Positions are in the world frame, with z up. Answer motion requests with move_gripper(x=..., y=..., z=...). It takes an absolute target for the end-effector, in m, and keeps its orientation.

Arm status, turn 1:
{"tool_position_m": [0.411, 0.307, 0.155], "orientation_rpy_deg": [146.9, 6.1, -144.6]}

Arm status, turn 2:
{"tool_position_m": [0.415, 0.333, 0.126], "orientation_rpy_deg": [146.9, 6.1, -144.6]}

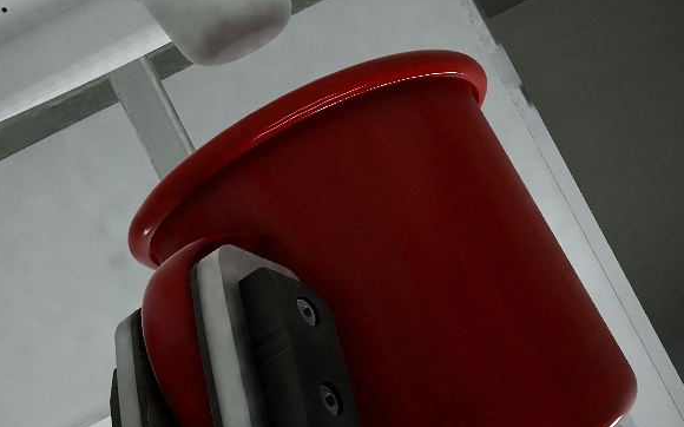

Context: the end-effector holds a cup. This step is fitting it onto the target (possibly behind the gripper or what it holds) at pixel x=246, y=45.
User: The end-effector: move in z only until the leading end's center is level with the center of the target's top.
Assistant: move_gripper(x=0.415, y=0.333, z=0.095)

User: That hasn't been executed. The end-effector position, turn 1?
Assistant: [0.411, 0.307, 0.155]
